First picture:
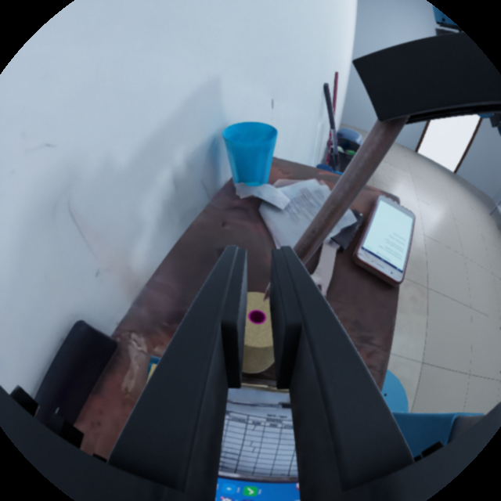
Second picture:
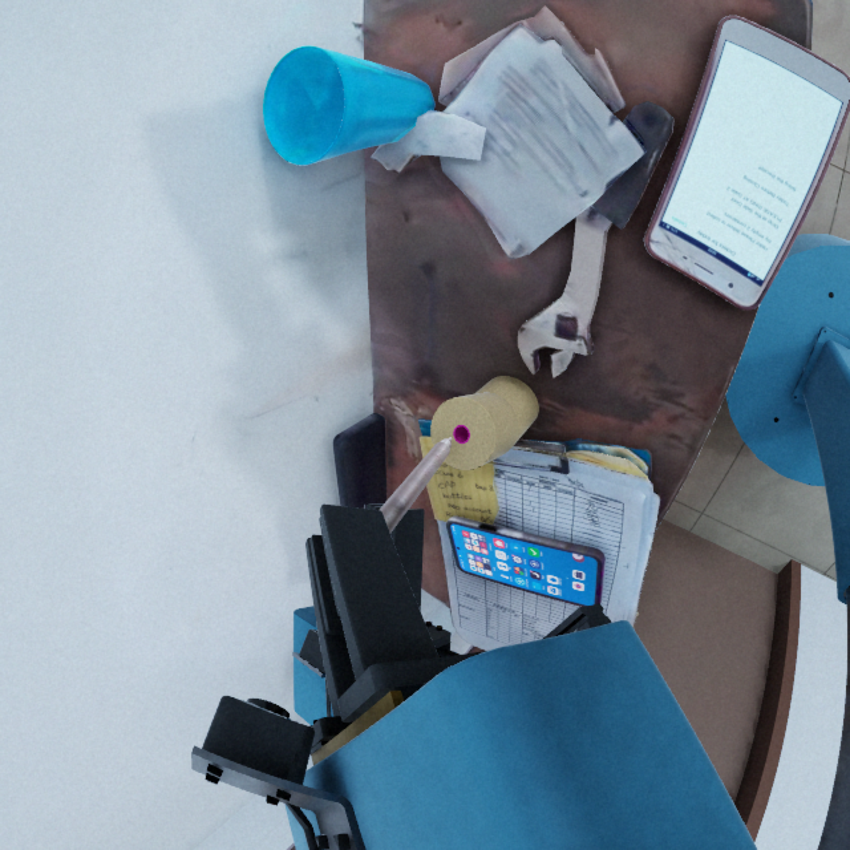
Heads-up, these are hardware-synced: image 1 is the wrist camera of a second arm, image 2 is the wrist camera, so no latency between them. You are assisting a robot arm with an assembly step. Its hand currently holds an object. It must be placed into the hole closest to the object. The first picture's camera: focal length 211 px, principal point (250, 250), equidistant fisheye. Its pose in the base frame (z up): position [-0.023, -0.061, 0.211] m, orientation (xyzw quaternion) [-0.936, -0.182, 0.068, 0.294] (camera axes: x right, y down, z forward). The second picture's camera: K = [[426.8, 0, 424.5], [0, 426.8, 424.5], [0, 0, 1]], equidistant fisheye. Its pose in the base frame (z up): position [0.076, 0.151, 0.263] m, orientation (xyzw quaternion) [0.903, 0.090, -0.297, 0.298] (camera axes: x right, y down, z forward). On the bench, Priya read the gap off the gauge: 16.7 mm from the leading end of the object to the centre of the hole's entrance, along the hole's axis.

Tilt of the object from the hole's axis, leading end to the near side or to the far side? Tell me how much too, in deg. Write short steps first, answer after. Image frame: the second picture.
Leading end at (451, 438)
50 mm back along its center line: (426, 469)
If it were straight, that would be at (403, 454)
The difference has a component of 13.7 px to the near side
At about 1.51 px/mm, that's 13.7 / 1.51 = 9.1 mm
Its back end leans asin(9.1 / 50) = 10° that way, so its leading end points to the far side
Final answer: far side, 10°
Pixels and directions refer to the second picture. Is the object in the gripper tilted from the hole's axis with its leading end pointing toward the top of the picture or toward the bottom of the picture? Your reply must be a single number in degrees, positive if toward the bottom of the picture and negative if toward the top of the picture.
-13
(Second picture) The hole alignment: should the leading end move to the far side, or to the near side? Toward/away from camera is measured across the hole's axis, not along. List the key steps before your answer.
The second picture: leading end at (451, 438), hole at (461, 434)
The first picture: leading end at (263, 300), hole at (257, 316)
Let g be the gap along the axis, d the offset away from the second picture's camera, and s the offset downward in the second picture
s ≈ 0.0 mm
In the second picture it looks 6.9 mm out along the axis: 0.51 g + 0.86 d = 6.9
In the first picture it looks 11.0 mm out along the axis: 0.62 g - 0.37 d - 0.69 s = 11.0
Solving: g = 16.6 mm, d = -1.8 mm
Final answer: far side
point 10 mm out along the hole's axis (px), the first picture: (259, 307)
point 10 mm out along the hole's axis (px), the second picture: (454, 436)
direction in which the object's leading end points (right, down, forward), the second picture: [0.32, -0.30, 0.90]
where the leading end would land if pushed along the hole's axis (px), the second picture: (463, 433)
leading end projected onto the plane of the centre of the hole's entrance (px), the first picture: (259, 316)
